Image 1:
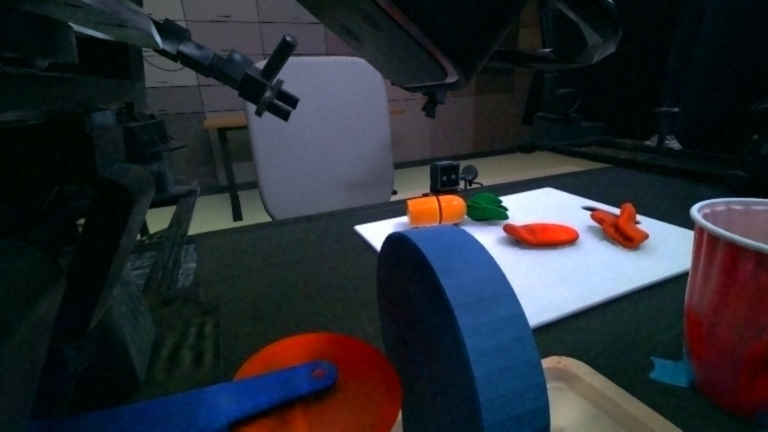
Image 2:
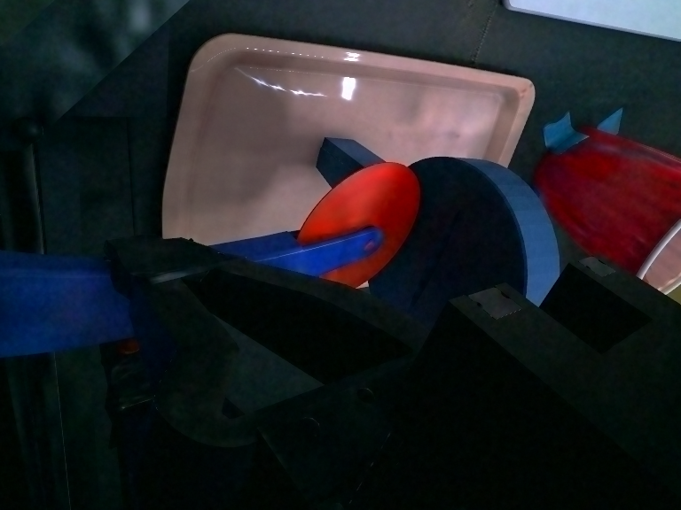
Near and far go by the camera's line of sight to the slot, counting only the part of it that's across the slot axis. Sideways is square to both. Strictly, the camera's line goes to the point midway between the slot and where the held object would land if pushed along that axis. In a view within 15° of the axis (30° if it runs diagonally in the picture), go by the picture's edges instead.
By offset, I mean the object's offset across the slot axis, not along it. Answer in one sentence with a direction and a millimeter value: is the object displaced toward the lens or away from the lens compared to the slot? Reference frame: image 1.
It is displaced 17.4 mm away from the lens.
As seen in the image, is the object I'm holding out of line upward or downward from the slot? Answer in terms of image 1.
downward
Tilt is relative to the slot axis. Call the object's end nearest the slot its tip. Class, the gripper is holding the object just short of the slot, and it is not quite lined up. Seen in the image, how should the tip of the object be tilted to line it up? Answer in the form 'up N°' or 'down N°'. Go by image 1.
up 5°
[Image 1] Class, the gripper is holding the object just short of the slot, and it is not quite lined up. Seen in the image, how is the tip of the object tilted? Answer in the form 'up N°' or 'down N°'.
down 5°
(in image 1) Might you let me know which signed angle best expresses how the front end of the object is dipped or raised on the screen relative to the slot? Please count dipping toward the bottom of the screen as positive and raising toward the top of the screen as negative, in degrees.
+5°
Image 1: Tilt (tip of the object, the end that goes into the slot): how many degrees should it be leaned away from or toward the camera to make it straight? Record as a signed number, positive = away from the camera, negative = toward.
-5°
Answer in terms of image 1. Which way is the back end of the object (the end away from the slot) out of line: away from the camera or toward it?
Toward it
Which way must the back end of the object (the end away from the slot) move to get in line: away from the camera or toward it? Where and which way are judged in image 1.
Away from the camera
